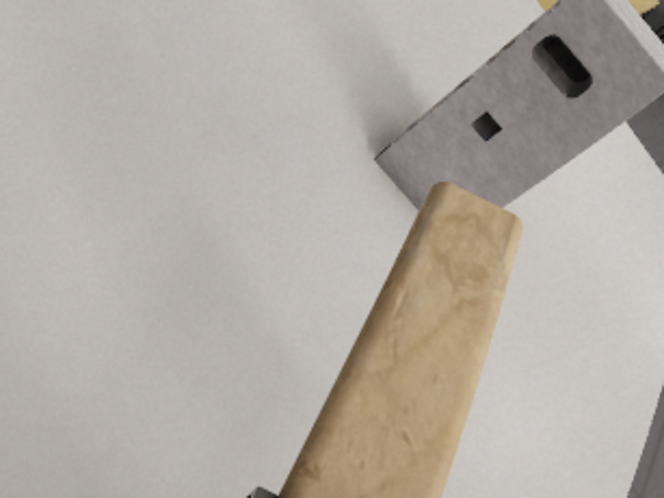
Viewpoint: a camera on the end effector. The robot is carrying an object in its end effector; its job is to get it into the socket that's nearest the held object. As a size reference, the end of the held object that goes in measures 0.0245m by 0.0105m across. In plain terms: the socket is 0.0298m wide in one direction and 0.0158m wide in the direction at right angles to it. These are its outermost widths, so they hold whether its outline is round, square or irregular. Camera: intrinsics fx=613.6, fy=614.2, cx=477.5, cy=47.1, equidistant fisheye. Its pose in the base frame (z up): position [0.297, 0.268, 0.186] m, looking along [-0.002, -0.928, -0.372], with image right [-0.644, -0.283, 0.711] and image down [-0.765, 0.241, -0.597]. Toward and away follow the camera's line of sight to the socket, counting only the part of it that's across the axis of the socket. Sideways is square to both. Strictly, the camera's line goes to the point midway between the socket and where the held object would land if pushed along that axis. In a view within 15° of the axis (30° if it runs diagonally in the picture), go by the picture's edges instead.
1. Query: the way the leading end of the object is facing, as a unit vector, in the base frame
[0.18, -0.98, 0.12]
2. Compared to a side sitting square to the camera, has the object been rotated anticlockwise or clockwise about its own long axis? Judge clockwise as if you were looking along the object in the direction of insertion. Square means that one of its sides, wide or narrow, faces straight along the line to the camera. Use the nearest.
clockwise
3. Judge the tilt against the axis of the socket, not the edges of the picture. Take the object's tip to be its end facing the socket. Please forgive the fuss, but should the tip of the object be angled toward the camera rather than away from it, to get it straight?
No
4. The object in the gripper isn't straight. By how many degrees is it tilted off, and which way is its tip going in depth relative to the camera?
10.0°, tip toward the camera
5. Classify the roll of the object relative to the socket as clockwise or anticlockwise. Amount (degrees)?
anticlockwise, 20.7°
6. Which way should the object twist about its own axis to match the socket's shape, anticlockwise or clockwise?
clockwise
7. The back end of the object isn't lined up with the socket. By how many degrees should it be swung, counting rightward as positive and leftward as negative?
-7.2°
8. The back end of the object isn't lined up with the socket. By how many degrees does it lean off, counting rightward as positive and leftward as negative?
+7.2°
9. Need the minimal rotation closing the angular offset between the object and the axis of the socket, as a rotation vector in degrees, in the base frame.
[7, 0, -10]
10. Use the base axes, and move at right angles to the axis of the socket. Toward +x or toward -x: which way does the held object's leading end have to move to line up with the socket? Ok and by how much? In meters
0.000 m
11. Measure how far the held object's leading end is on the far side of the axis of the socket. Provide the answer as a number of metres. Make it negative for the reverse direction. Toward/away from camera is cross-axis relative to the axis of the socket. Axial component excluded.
0.000
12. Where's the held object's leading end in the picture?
[475, 210]
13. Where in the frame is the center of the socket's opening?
[561, 67]
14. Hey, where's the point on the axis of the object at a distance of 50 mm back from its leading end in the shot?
[409, 379]
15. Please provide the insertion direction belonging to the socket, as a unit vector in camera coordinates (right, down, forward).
[0.28, -0.24, 0.93]
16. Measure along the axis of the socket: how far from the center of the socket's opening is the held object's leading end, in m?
Can't tell exactly at this size: about 0.107 to 0.135 m. A closer look would help.
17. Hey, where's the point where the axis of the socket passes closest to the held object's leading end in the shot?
[477, 211]
